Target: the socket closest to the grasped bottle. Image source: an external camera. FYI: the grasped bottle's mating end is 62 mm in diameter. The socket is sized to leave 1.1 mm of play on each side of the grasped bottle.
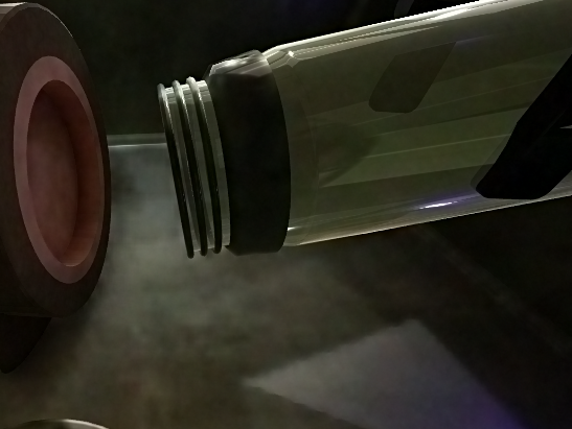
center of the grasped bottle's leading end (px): (172, 178)
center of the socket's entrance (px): (72, 180)
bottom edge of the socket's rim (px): (79, 264)
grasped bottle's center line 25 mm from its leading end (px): (239, 164)
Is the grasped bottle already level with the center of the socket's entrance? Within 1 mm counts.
no
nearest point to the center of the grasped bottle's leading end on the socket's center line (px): (171, 180)
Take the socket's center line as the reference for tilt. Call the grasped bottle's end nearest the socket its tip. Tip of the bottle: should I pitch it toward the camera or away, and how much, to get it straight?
Away, 6°
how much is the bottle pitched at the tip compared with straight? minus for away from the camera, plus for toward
+6°
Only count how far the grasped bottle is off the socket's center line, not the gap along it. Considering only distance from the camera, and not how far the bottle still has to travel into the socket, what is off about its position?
It is too far from the camera
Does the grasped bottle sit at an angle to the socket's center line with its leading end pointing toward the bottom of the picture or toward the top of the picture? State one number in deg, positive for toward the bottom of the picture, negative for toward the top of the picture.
+11
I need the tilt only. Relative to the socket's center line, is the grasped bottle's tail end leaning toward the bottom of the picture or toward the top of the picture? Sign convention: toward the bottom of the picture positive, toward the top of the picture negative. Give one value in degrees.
-11
